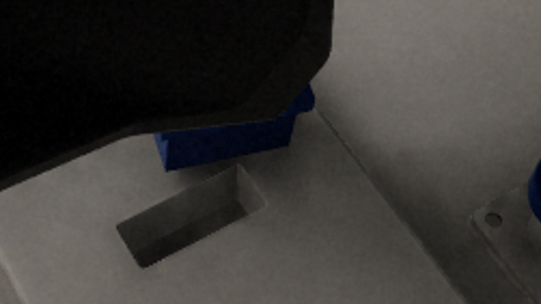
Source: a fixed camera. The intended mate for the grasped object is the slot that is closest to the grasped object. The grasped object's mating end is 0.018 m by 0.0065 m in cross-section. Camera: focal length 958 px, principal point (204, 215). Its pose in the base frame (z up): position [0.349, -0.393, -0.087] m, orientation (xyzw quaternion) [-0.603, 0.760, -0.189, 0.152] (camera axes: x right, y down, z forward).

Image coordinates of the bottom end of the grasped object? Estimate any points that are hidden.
(221, 140)

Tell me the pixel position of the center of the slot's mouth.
(192, 214)

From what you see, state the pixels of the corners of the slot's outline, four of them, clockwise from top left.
(114, 225), (239, 162), (268, 204), (141, 269)

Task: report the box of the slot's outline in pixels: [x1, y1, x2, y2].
[114, 162, 268, 269]

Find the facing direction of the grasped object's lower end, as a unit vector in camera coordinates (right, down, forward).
[-0.07, 0.51, 0.86]

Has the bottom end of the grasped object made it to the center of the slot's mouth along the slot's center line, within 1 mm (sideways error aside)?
yes

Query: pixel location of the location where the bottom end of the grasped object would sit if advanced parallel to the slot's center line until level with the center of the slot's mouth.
(221, 143)

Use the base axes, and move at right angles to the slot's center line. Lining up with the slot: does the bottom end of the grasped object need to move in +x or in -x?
-x

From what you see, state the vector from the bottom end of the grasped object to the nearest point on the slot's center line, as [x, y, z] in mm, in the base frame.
[-10.1, 6.5, 0.0]

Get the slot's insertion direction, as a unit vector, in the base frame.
[0.00, 0.00, -1.00]

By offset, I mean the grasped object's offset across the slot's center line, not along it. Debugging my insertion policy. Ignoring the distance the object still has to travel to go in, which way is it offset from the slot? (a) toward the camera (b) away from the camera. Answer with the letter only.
b

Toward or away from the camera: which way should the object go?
Toward the camera

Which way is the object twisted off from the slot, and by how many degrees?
Clockwise, 13°
